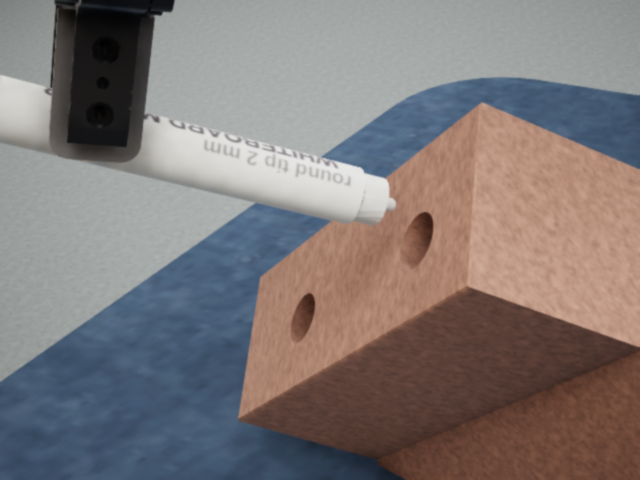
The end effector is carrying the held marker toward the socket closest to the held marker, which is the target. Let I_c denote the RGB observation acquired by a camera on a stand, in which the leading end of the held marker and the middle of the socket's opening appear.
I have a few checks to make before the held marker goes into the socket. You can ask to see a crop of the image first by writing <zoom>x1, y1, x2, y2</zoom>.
<zoom>190, 20, 520, 350</zoom>
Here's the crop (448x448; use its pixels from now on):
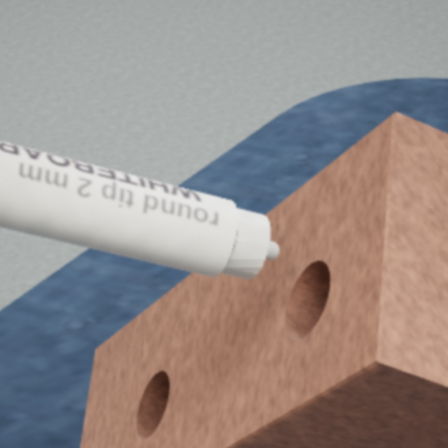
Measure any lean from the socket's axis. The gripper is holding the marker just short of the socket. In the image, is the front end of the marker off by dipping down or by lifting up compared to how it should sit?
up
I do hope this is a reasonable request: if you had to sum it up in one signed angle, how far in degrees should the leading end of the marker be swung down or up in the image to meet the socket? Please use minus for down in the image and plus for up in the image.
-6°
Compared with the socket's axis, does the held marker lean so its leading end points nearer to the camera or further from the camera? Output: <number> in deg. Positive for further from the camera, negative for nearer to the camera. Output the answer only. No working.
-2
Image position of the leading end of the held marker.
(278, 252)
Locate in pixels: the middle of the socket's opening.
(307, 300)
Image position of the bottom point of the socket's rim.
(293, 338)
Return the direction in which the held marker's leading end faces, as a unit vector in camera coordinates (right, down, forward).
[0.92, 0.21, 0.33]
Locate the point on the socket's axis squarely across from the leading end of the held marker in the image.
(267, 285)
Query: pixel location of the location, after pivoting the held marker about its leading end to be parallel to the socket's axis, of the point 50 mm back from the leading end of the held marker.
(58, 170)
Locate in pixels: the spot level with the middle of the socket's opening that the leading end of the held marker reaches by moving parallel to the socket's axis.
(319, 268)
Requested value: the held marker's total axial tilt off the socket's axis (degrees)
7°
